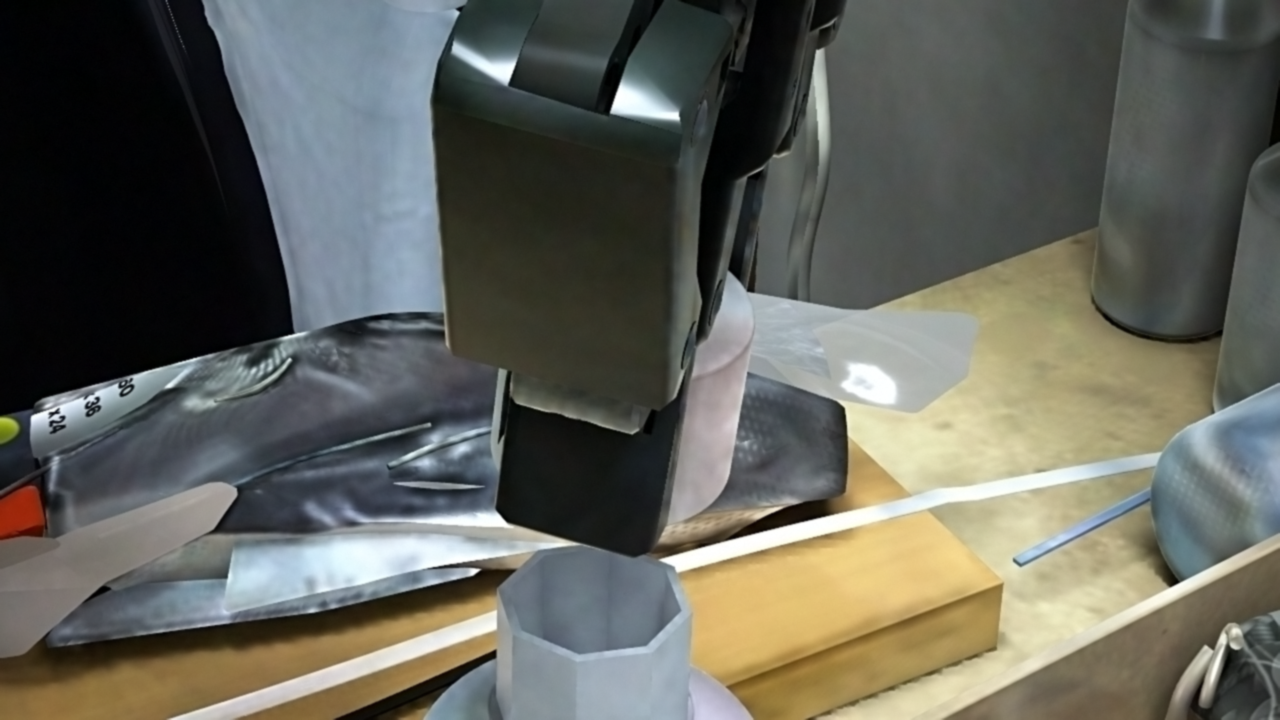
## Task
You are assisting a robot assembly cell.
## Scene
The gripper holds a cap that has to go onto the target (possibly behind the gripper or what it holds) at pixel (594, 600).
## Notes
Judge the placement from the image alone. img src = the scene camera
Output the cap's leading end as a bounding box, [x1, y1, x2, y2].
[490, 379, 730, 531]
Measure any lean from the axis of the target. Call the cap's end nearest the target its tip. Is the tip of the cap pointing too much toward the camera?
No
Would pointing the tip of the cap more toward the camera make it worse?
No
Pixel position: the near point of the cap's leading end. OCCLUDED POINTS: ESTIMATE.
(607, 531)
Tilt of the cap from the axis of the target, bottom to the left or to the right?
left
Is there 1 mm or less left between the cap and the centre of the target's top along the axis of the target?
no
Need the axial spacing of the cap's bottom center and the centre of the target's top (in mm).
23
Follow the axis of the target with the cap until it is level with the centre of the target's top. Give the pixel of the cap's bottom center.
(606, 589)
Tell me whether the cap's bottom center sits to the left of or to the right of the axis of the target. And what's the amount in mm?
2 mm right
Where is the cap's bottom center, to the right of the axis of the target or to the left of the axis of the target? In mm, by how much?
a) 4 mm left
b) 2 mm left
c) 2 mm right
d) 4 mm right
c
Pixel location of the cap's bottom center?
(610, 453)
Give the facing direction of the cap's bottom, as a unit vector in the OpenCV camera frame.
[-0.12, 0.79, 0.60]
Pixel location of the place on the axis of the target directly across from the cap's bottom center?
(598, 463)
